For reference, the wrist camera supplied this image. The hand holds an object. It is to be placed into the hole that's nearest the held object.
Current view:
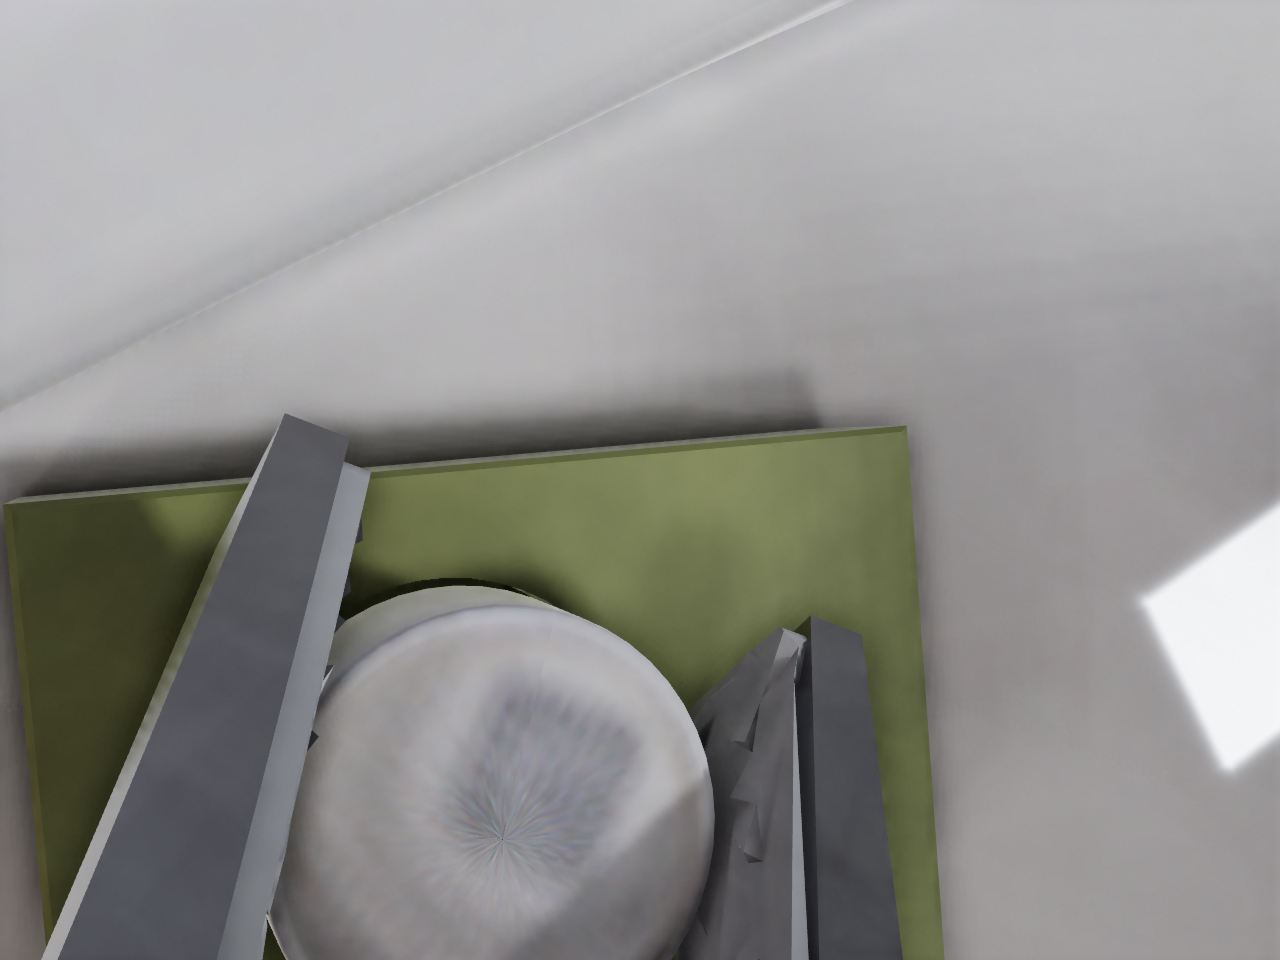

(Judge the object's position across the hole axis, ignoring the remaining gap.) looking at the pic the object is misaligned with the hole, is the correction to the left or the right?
to the right
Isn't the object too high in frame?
Yes
